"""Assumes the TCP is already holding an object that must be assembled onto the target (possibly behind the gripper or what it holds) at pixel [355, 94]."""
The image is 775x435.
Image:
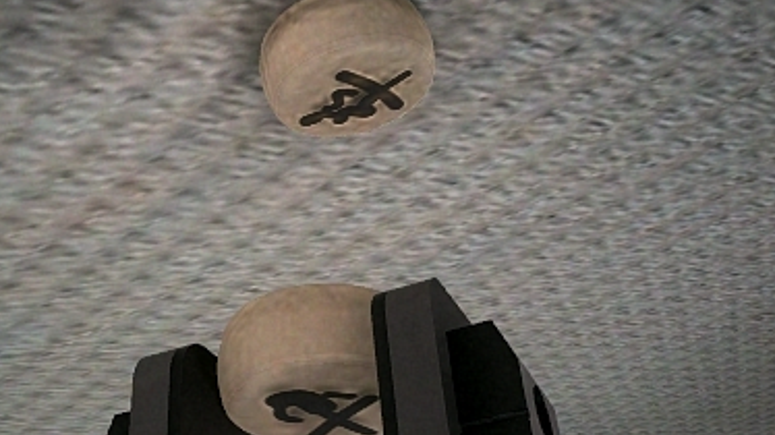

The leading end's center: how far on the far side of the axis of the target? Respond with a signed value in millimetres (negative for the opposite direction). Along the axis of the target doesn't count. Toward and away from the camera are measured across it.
-5.6
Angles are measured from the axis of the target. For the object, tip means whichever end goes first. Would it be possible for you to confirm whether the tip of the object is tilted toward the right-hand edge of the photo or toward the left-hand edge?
It is tilted toward the right-hand edge.
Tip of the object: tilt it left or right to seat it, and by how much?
Left by 8°
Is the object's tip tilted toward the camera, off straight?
No.
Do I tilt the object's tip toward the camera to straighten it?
Yes.
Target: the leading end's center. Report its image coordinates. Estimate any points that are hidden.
x=320, y=328
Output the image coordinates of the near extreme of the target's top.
x=346, y=46
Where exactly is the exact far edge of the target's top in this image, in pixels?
x=363, y=136
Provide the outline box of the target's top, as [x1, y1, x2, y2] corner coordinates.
[274, 42, 435, 140]
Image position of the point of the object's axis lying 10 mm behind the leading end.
x=324, y=404
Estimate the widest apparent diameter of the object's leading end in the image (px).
195 px
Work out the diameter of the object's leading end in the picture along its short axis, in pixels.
94 px
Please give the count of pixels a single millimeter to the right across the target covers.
7.1
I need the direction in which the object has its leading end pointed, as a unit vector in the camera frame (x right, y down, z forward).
[-0.03, -0.81, 0.58]
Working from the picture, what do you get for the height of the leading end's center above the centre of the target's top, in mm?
35.3 mm
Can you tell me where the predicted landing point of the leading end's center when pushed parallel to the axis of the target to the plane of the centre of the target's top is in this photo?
x=266, y=94
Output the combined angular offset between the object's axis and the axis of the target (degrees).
12 deg
